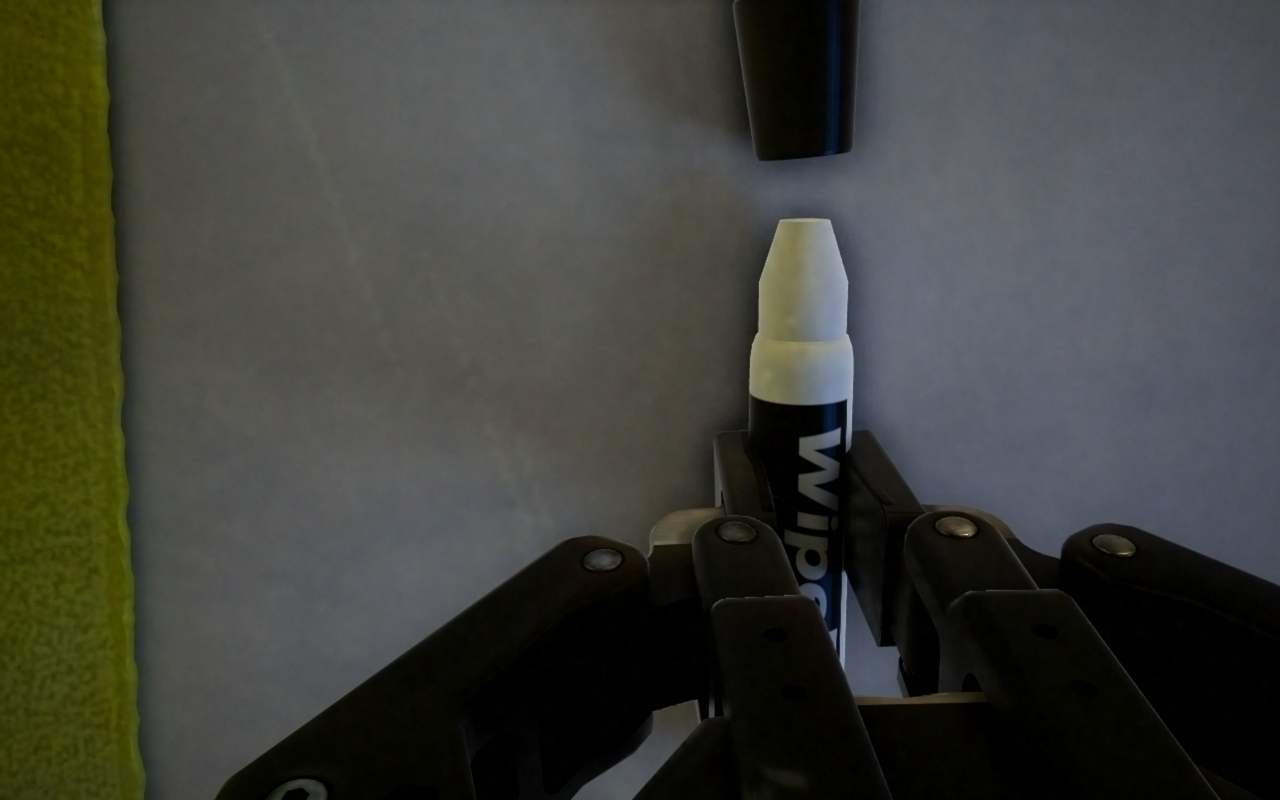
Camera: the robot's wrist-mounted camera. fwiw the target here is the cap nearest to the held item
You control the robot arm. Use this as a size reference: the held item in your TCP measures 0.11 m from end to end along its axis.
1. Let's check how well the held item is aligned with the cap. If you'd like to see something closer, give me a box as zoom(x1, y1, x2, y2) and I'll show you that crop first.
zoom(560, 0, 1060, 500)
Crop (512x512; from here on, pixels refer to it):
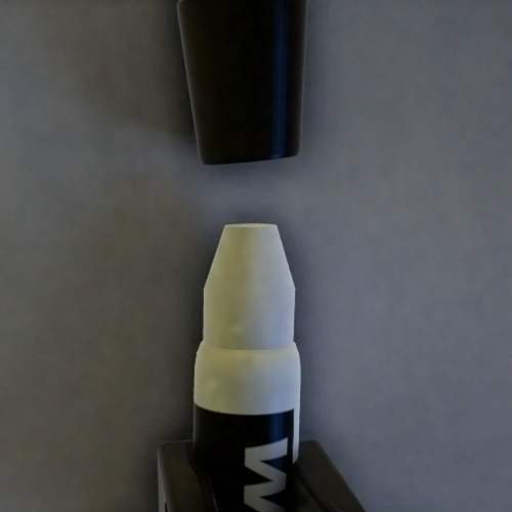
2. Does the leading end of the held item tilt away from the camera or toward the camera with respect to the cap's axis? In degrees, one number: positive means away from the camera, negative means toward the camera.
+2.9
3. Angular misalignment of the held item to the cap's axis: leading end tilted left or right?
right
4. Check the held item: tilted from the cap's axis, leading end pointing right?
yes
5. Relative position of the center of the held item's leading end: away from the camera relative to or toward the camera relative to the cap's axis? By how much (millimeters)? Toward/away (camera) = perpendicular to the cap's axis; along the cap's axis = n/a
Unclear from this view: somewhere between 10 mm toward and 2 mm away. A closer look or another angle would help.
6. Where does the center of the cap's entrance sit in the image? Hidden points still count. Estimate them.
(249, 157)
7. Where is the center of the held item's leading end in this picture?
(250, 225)
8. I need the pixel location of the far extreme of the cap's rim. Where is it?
(249, 154)
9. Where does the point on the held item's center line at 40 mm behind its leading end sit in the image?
(244, 466)
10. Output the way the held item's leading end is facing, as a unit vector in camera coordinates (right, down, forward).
[-0.02, -0.97, -0.26]
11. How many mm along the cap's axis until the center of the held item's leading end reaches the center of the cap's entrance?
10 mm
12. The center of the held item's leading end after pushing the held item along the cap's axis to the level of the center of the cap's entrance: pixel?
(247, 157)
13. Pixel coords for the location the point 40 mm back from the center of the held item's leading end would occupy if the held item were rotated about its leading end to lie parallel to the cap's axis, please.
(262, 462)
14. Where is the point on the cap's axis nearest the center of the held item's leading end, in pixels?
(253, 225)
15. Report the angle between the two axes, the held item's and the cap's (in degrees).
5.3°
